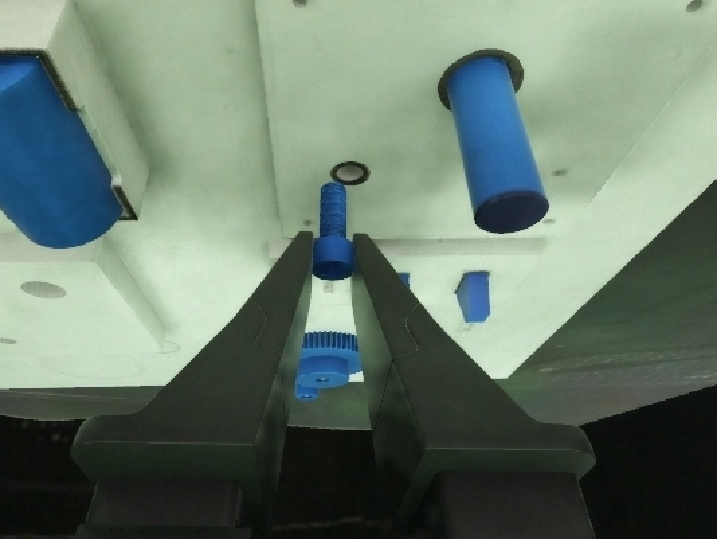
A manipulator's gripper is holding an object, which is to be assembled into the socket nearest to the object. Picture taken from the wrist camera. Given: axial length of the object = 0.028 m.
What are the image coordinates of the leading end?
(333, 190)
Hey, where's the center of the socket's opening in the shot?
(350, 174)
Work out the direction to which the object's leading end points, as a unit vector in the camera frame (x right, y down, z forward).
[0.01, -0.84, 0.55]
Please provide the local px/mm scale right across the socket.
3.1
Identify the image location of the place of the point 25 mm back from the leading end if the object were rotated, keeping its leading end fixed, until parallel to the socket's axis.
(335, 262)
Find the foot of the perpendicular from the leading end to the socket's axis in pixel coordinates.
(351, 197)
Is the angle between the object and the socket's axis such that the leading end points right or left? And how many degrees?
right, 2.0°
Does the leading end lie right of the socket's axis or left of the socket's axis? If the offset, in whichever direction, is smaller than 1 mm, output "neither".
left
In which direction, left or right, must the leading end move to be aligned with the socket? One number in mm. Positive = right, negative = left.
5.4
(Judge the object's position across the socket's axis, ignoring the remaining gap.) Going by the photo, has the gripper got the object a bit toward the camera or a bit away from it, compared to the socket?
A bit toward the camera, 4.4 mm.
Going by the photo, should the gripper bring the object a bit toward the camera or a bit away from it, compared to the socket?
A bit away from the camera, 4.4 mm.
